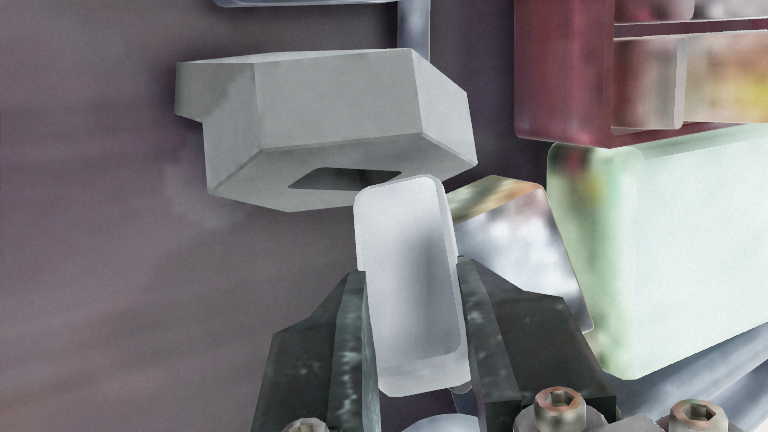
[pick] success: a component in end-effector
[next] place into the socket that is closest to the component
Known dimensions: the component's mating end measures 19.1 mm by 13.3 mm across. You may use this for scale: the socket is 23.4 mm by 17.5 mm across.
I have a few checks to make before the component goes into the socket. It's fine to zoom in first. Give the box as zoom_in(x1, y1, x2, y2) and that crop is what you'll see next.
zoom_in(180, 0, 590, 410)
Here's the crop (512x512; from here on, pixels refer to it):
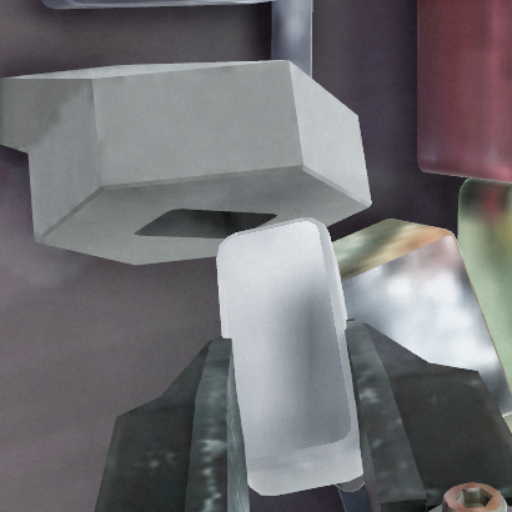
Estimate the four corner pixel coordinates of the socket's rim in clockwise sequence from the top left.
[130, 235], [172, 208], [281, 214], [234, 239]
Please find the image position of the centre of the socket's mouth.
[205, 224]
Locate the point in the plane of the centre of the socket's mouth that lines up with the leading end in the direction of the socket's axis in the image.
[270, 193]
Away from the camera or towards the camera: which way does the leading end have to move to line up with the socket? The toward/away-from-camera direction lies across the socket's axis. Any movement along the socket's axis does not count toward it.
Away
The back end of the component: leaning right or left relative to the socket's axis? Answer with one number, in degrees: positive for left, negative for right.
1
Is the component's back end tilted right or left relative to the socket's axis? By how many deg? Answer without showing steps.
Left, 1°
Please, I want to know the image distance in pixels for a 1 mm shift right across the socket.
5.2
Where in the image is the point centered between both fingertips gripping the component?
[287, 343]
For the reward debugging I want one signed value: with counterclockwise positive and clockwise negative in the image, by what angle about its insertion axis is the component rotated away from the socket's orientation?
43°
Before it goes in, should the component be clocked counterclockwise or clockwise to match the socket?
clockwise
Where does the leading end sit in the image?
[276, 244]
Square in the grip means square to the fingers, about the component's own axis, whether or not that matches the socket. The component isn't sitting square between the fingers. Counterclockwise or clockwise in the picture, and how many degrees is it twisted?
Counterclockwise, 8°
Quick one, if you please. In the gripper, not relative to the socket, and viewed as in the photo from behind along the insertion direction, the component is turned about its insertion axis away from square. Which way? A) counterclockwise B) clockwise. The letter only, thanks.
A
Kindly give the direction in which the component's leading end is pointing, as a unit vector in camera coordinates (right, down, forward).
[-0.09, -0.82, 0.57]
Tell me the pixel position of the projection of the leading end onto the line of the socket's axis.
[211, 271]
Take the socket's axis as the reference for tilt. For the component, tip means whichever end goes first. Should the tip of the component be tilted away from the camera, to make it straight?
No
